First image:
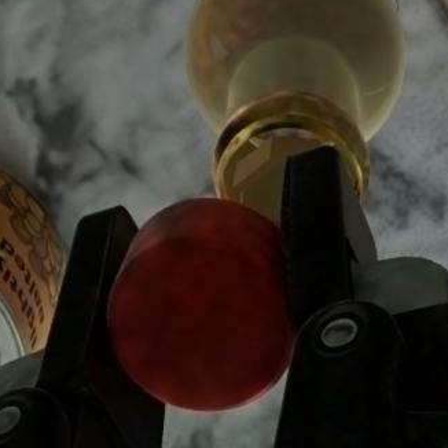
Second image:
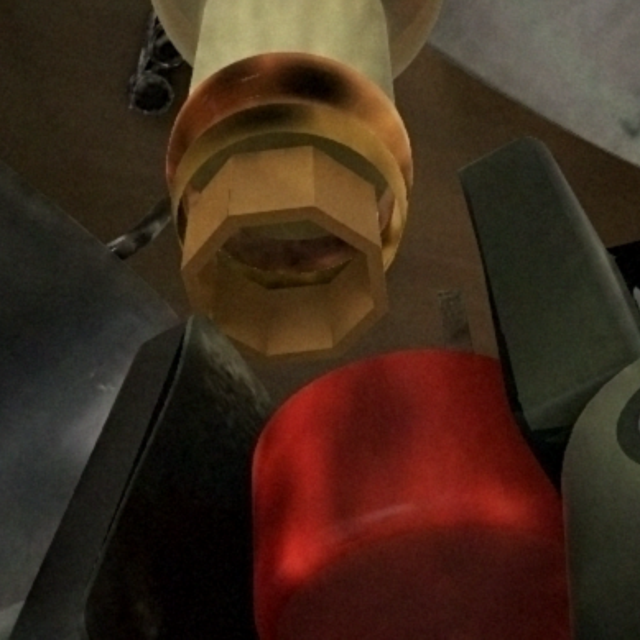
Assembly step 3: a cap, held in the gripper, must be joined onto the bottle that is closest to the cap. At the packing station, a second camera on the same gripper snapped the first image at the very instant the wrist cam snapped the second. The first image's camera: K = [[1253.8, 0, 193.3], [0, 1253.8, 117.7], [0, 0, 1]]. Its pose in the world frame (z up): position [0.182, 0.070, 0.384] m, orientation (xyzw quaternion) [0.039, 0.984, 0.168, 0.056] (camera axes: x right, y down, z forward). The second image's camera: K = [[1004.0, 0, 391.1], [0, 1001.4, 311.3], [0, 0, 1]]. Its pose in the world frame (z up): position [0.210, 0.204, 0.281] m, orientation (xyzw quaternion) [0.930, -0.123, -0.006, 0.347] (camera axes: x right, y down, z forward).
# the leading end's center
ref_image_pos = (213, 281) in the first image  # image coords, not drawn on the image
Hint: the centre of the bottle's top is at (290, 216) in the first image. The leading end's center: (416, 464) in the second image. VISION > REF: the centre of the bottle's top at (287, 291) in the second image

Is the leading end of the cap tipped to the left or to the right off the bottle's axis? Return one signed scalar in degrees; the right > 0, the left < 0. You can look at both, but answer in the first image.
+2

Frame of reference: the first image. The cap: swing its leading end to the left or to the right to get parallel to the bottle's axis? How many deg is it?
left, 2 degrees

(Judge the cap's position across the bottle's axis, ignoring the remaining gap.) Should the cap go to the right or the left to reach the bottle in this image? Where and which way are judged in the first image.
The right

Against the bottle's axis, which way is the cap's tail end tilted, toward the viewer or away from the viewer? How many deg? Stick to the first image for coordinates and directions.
toward, 1 degree
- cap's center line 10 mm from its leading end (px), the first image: (204, 314)
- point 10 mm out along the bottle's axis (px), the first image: (288, 244)
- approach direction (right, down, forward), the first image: [0.10, -0.33, 0.94]
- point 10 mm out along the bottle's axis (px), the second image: (287, 365)
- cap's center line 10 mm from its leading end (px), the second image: (434, 578)
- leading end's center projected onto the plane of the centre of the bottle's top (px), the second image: (392, 276)
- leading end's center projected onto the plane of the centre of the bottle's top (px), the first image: (225, 212)

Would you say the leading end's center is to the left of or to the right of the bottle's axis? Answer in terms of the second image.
right

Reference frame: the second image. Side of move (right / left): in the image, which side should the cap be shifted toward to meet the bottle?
Left

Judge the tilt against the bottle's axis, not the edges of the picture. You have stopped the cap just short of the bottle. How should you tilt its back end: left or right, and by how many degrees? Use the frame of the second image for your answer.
Left, 2°
